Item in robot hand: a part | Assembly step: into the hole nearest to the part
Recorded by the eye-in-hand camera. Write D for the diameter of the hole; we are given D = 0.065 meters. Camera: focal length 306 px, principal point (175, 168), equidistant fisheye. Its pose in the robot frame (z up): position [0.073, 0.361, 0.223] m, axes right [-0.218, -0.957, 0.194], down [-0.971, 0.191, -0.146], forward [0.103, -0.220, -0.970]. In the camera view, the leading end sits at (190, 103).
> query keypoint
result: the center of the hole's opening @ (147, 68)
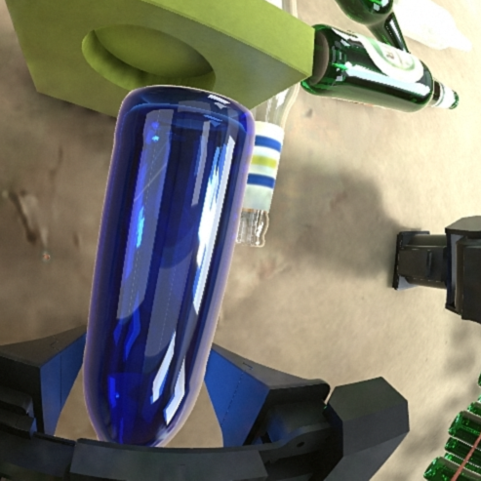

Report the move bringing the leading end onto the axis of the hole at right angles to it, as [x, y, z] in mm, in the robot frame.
[11.4, 21.4, 0.5]
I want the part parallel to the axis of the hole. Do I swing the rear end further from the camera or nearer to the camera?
nearer
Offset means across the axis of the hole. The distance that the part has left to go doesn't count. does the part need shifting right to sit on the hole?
no
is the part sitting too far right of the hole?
yes
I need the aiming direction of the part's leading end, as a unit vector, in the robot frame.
[0.92, -0.36, 0.16]
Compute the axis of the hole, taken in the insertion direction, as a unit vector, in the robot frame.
[0.88, -0.47, 0.00]
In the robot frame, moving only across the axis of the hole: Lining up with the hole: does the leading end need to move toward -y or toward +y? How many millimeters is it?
+y, 21 mm
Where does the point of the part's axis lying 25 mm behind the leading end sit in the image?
(181, 156)
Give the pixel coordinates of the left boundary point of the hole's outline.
(82, 51)
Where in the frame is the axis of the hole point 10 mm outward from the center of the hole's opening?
(140, 86)
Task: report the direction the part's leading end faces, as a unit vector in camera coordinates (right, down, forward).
[0.18, -0.98, 0.02]
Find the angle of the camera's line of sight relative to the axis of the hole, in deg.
62.4°
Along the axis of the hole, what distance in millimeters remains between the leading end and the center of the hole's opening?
10 mm
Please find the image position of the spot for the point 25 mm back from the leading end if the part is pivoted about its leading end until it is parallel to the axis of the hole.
(176, 153)
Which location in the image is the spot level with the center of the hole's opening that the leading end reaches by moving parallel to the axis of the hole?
(195, 85)
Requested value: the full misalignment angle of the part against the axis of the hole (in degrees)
11.5°
